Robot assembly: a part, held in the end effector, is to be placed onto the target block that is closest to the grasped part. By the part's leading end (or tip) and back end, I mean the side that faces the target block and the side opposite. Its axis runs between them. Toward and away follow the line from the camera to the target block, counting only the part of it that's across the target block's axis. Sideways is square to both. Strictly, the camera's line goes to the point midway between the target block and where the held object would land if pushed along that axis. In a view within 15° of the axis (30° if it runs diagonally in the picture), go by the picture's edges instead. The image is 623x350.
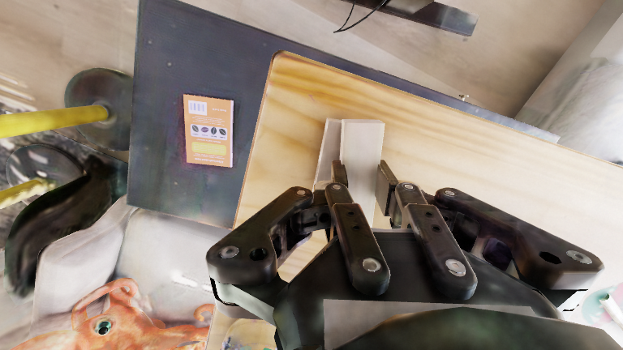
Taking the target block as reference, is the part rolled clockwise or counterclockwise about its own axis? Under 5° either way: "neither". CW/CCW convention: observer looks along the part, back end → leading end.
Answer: Counterclockwise

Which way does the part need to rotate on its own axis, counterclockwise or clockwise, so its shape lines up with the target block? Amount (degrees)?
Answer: Clockwise, 9°

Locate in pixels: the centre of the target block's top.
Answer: [334, 175]

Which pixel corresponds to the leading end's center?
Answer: [355, 172]

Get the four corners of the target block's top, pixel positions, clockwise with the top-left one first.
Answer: [328, 120], [364, 126], [340, 222], [308, 218]

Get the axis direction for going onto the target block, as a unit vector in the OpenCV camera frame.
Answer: [-0.02, -0.36, 0.93]

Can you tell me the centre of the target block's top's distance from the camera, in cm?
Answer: 17.9 cm

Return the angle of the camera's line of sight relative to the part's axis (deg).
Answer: 23°

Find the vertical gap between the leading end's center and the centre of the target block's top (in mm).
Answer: 1.2 mm

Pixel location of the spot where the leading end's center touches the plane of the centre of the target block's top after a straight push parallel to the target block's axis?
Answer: [355, 171]

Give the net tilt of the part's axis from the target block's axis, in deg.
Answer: 2°

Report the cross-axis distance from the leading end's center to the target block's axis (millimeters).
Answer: 15.0 mm
